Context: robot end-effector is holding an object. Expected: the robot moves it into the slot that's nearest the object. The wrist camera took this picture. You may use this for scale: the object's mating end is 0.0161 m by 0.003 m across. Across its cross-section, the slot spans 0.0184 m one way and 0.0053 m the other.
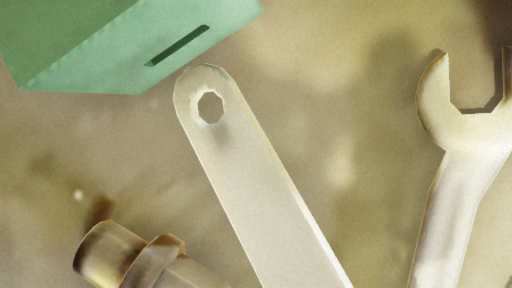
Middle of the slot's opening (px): (176, 46)
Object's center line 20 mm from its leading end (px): (232, 149)
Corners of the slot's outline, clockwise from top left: (141, 65), (203, 23), (211, 27), (152, 67)
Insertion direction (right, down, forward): [-0.48, -0.87, 0.07]

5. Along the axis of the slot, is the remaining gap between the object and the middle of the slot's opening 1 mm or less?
No
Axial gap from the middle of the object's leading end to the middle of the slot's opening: 9 mm
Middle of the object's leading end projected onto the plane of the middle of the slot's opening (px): (168, 30)
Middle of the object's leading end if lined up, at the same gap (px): (195, 79)

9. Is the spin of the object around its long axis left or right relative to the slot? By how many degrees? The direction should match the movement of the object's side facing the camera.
6° left

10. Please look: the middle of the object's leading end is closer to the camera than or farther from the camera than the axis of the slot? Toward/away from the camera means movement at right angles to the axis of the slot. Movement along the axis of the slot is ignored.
Closer

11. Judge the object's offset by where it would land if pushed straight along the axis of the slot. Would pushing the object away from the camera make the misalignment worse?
No

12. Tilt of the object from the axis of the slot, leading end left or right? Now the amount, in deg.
1° right
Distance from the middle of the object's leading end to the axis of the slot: 12 mm
